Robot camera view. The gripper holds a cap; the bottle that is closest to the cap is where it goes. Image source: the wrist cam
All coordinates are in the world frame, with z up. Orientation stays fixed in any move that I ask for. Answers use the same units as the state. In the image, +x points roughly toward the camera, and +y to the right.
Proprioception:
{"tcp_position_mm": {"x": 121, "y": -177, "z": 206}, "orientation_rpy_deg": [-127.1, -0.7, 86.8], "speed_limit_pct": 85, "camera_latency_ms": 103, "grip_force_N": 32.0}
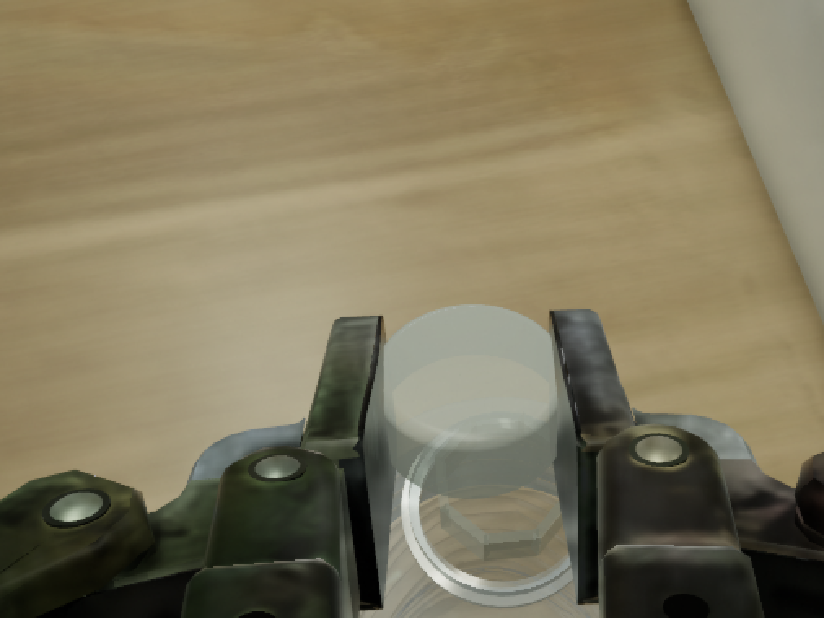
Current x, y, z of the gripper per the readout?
{"x": 121, "y": -177, "z": 206}
